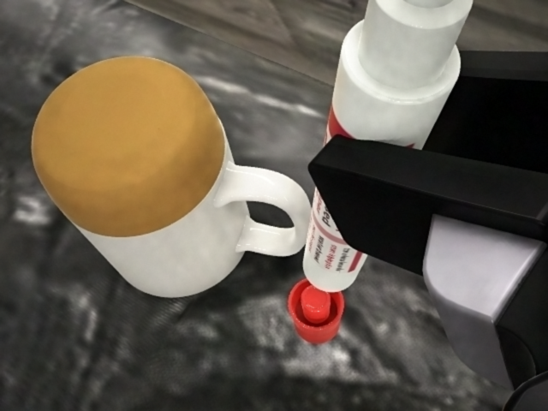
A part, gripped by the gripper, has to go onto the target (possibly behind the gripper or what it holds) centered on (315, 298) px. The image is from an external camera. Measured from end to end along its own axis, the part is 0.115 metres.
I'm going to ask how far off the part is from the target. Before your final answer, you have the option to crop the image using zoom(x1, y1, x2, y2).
zoom(260, 200, 410, 350)
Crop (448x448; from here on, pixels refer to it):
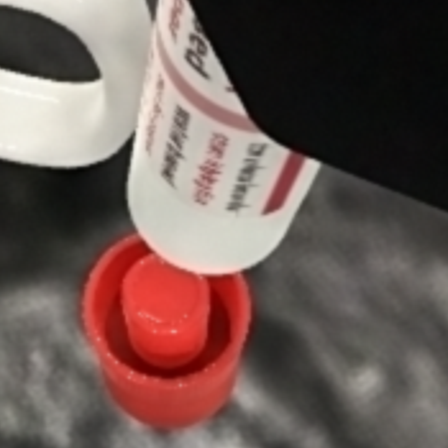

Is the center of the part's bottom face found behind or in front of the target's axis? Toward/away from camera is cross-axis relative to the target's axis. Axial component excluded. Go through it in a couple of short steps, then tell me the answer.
Lower end at (209, 196), target at (165, 292)
Gap along the axis ≈ 14.1 mm
Pushed straight on, it lands at (208, 243)
Its miss has a component of 48.4 px away from the viewer
Scale that way ≈ 8.73 px/mm
Offset = 48.4 / 8.73 = 5.5 mm
Answer: Behind

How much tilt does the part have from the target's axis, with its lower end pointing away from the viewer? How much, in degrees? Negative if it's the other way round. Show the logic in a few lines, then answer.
If it were straight, the part would be seen about 22° from end-on
It's seen about 20° from end-on
Its rear end leans 22 - 20 = 2° toward the viewer, so its lower end points away from the viewer
Answer: +2

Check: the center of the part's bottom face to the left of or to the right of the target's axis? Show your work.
Lower end at (209, 196), target at (165, 292)
Gap along the axis ≈ 14.1 mm
Pushed straight on, it lands at (208, 243)
Its miss has a component of 43.9 px to the right
Scale that way ≈ 9.14 px/mm
Offset = 43.9 / 9.14 = 4.8 mm
Answer: Right

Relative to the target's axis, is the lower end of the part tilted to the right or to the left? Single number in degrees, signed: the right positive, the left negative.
-6

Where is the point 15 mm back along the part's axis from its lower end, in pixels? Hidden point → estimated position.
(226, 144)

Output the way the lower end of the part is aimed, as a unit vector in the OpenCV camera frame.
[-0.01, 0.43, 0.90]

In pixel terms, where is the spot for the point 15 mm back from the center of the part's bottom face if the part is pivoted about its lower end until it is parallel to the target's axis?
(210, 137)
